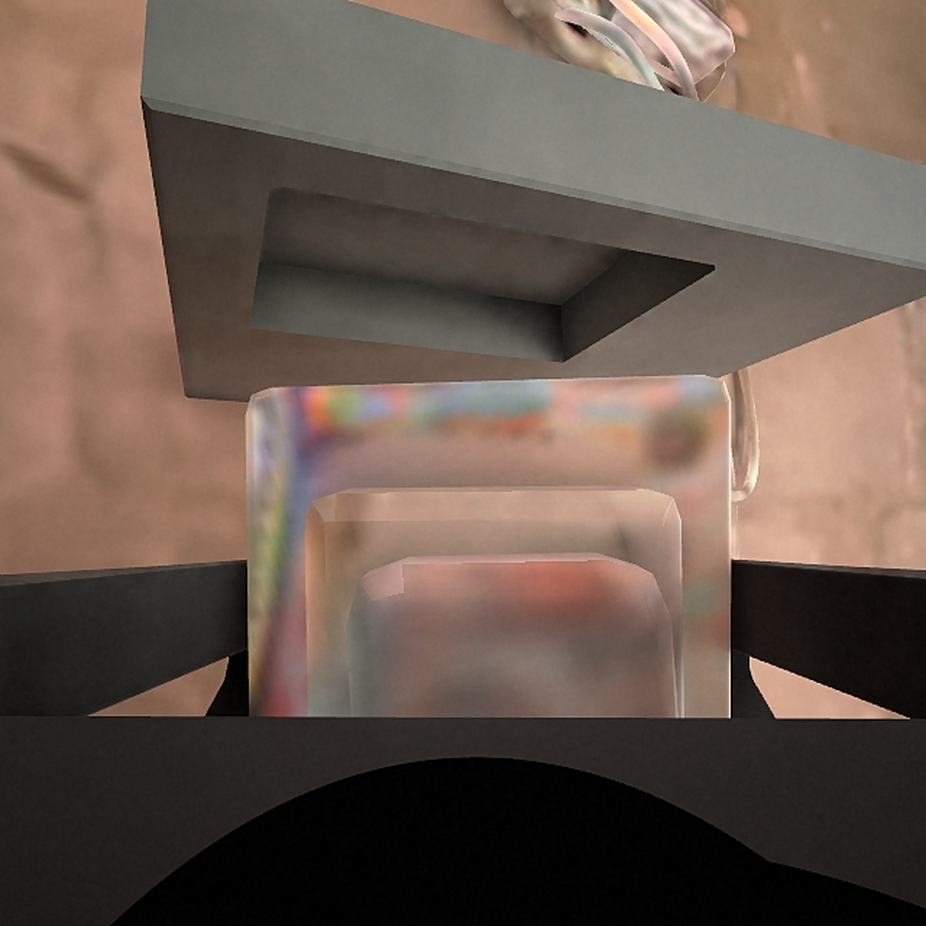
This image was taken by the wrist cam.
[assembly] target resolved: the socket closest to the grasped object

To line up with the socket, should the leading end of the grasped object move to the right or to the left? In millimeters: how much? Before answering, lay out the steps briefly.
Leading end at (483,395), socket at (461,300)
Gap along the axis ≈ 14.1 mm
Pushed straight in, it lands at (481,299)
Its miss has a component of 20.3 px to the right
Scale that way ≈ 6.99 px/mm
Offset = 20.3 / 6.99 = 2.9 mm
Final answer: 2.9 mm left
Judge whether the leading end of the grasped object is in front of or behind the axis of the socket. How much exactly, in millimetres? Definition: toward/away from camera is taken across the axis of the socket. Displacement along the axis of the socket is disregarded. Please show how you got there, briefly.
Leading end at (483,395), socket at (461,300)
Gap along the axis ≈ 14.1 mm
Pushed straight in, it lands at (481,299)
Its miss has a component of 0.2 px toward the viewer
Scale that way ≈ 2.84 px/mm
Offset = 0.2 / 2.84 = 0.1 mm
Final answer: 0.1 mm in front
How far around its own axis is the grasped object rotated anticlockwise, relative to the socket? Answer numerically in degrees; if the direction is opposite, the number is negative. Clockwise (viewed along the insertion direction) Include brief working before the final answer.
Across its leading end, its midline runs from (295,402) to (674,388)
Matched to the socket, that would run from (288,395) to (642,396)
So it's rolled about 22° anticlockwise
Final answer: 22
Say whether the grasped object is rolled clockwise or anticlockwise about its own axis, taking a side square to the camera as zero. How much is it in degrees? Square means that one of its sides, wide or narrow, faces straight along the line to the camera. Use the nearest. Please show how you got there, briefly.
Across its leading end, its midline runs from (295,402) to (674,388)
Square to the camera, that would run from (295,402) to (675,388)
So it's rolled about 1° clockwise
Final answer: 1° clockwise
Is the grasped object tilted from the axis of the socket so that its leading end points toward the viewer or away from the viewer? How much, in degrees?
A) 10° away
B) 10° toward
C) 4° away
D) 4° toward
B
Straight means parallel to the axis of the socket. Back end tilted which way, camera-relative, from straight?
Away from the camera.
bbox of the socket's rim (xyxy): [249, 184, 721, 362]
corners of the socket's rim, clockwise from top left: (270,184), (721,266), (563,362), (249,328)
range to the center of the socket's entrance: 9.8 cm
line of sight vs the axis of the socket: 67°
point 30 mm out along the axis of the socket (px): (464,509)
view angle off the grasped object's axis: 85°
